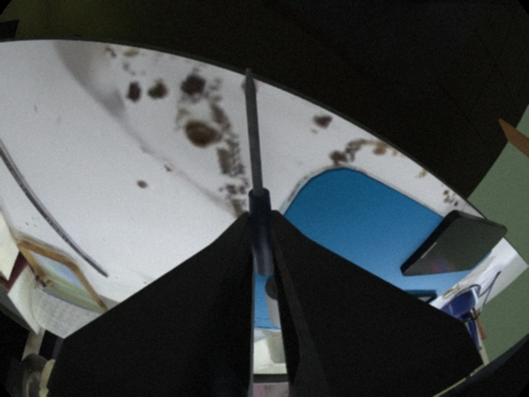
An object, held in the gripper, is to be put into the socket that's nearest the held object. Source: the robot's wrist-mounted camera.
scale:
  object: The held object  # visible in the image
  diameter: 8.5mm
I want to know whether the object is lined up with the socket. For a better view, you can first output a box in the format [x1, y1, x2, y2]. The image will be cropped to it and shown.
[200, 210, 300, 310]
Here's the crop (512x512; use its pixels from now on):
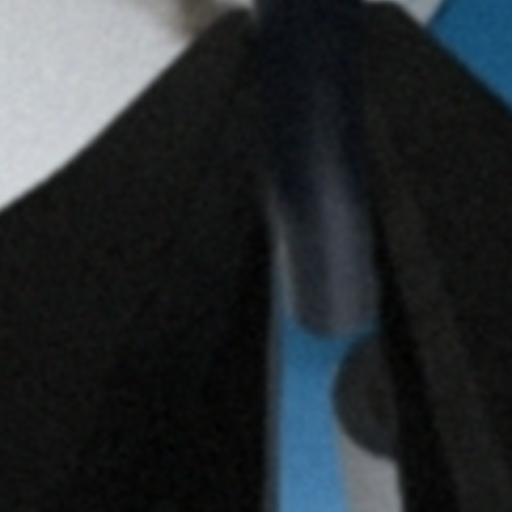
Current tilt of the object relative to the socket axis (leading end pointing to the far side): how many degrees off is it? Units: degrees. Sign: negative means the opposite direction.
-1
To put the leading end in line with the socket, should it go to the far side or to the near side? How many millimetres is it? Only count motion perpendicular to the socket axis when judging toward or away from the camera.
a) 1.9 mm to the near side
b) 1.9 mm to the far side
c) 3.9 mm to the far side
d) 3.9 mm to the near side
d
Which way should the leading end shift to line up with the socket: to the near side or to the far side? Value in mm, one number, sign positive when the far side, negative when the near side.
-3.9
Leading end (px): (333, 307)
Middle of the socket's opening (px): (414, 390)
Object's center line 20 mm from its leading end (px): (322, 174)
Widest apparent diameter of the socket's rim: 98 px
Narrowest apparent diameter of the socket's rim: 85 px
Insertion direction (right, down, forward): [0.07, 0.76, 0.64]
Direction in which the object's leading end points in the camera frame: [0.05, 0.78, 0.62]
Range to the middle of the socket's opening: 11.6 cm
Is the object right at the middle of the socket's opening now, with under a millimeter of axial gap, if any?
No
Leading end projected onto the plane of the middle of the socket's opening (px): (340, 362)
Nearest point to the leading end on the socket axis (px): (413, 336)
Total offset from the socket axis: 8.2 mm
